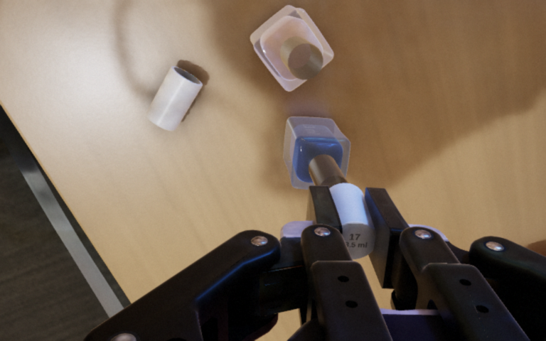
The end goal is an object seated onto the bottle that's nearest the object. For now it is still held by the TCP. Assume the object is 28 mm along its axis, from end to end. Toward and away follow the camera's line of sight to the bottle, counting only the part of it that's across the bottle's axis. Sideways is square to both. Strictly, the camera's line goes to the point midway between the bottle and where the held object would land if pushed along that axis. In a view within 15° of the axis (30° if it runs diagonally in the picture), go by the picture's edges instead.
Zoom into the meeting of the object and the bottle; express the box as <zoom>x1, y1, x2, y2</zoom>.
<zoom>280, 130, 390, 240</zoom>
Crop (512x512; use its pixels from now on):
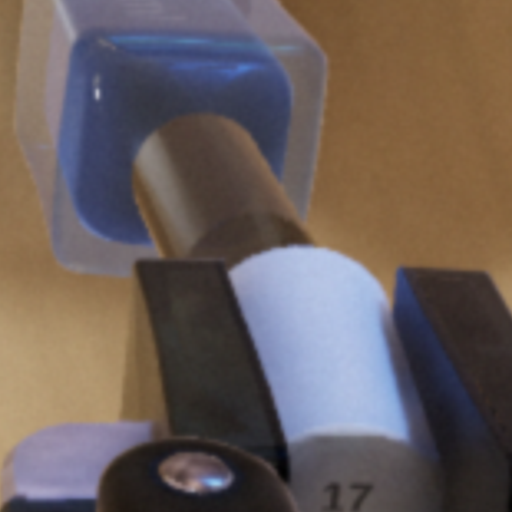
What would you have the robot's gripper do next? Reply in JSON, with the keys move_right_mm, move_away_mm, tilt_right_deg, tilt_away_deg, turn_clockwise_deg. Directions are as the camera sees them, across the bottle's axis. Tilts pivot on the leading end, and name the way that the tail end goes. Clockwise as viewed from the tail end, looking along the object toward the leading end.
{"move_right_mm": -1.1, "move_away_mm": -3.9, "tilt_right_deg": 7, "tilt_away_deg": -1, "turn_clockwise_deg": 0}
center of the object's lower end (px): [293, 331]
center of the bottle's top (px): [251, 280]
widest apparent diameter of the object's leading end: 198 px
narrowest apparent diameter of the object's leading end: 166 px
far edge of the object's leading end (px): [332, 404]
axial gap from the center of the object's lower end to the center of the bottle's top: 5 mm
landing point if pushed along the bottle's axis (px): [280, 308]
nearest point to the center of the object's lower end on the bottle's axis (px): [263, 302]
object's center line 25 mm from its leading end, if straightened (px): [372, 479]
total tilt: 7 degrees
